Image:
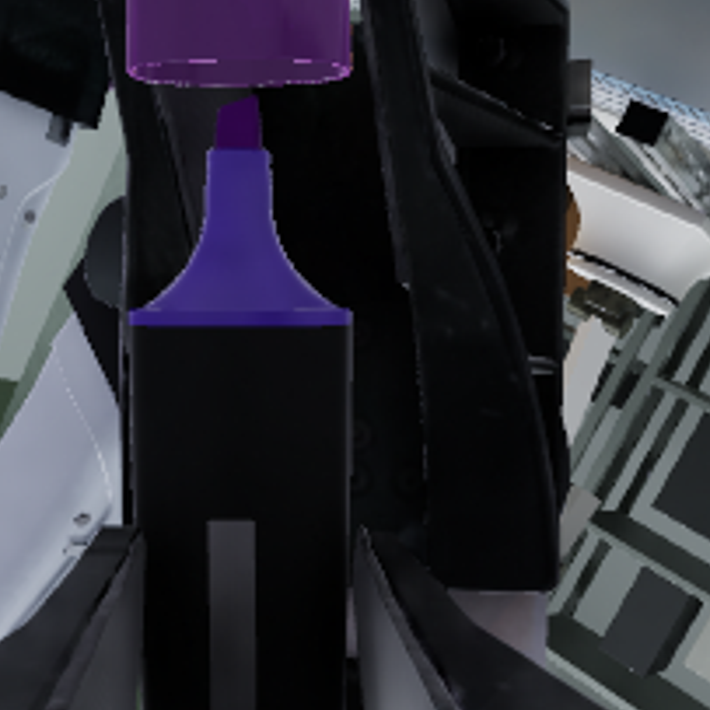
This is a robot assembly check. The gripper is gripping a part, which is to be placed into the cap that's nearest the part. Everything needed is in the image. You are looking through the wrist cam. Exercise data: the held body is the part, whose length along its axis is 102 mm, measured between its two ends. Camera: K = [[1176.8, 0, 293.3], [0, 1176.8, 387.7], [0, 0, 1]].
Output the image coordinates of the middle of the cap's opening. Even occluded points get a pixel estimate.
[239, 73]
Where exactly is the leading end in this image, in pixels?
[238, 96]
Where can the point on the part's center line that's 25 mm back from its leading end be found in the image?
[240, 302]
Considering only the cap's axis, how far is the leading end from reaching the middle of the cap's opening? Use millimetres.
2 mm
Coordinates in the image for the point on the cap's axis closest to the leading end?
[239, 93]
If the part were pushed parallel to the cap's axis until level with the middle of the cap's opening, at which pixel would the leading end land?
[238, 75]
